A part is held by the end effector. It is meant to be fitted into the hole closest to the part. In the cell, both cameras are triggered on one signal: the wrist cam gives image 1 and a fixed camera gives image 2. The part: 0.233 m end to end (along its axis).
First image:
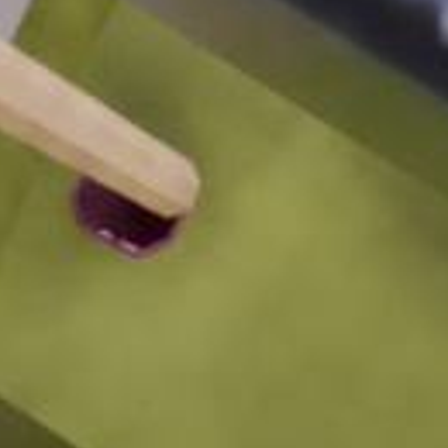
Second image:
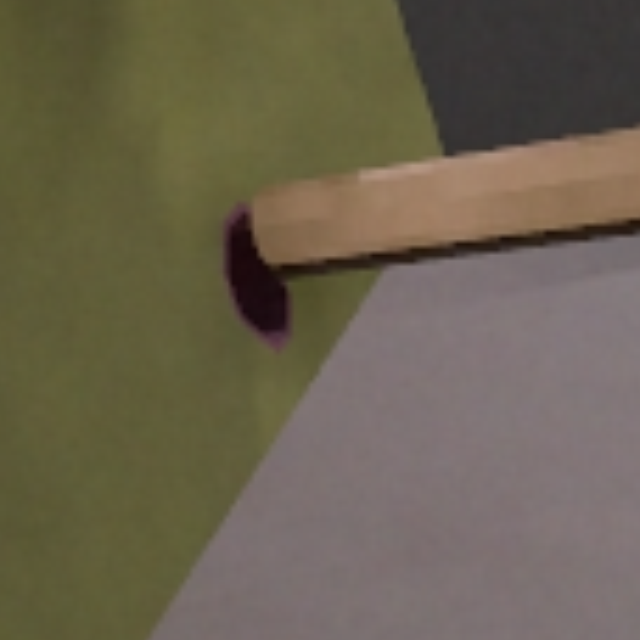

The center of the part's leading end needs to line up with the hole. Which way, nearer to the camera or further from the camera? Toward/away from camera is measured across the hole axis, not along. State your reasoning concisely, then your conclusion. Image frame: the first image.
The first image: leading end at (165, 183), hole at (130, 195)
The second image: leading end at (267, 236), hole at (257, 282)
Let g be the gap along the axis, d the offset away from the first image's camera, and s the offset downward in the first image
s ≈ -1.9 mm
In the first image it looks -1.9 mm out along the axis: 0.46 g + 0.89 d + 0.01 s = -1.9
In the second image it looks 1.0 mm out along the axis: 0.92 g + 0.14 d + 0.37 s = 1.0
Solving: g = 2.4 mm, d = -3.3 mm
Final answer: Further
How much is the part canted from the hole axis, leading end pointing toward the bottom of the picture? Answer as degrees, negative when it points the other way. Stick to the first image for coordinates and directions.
1
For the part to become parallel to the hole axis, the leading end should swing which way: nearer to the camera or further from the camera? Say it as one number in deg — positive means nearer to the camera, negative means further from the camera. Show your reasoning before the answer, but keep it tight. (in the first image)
If it were straight, the part would be seen about 26° from end-on
It's seen about 29° from end-on
Its back end leans 29 - 26 = 3° further from the camera, so its leading end points nearer to the camera
Final answer: -3
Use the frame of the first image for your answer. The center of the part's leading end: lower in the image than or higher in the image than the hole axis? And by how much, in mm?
1.9 mm higher
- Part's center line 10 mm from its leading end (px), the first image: (100, 145)
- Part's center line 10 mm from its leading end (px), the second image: (432, 213)
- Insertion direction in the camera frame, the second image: [-0.96, 0.20, 0.21]
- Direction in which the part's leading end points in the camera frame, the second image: [-0.97, 0.15, 0.21]
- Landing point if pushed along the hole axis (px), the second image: (228, 244)
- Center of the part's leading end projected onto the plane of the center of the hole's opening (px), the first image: (178, 190)
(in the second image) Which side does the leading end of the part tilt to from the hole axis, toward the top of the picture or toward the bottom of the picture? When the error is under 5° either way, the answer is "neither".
neither
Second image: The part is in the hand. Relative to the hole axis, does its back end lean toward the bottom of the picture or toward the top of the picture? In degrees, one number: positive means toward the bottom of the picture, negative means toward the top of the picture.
3
